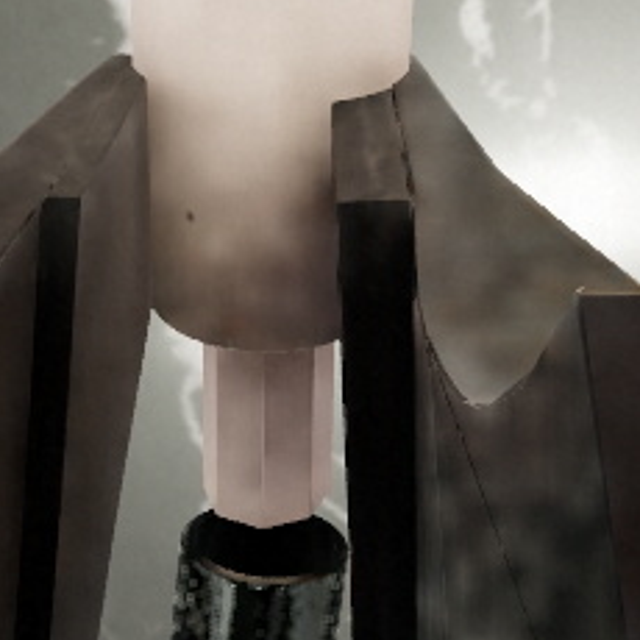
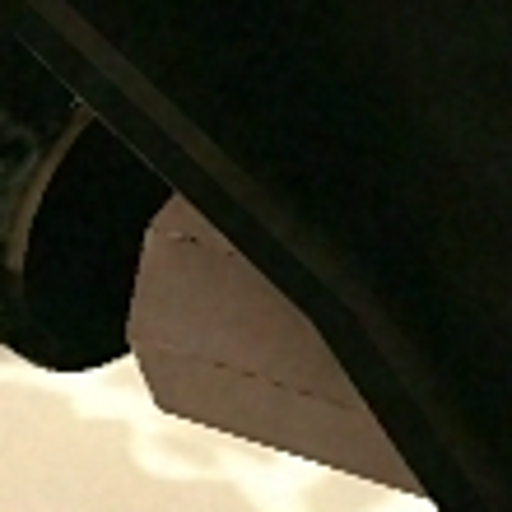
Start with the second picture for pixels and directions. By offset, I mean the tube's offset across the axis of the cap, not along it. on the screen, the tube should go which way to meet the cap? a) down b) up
b

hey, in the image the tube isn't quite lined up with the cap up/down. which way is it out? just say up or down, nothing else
down

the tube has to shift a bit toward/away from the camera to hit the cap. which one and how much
toward, 1.4 mm

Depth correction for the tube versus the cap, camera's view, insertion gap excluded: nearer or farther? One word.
nearer

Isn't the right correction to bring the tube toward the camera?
Yes

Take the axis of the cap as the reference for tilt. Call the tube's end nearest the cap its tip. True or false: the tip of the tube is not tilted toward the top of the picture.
True
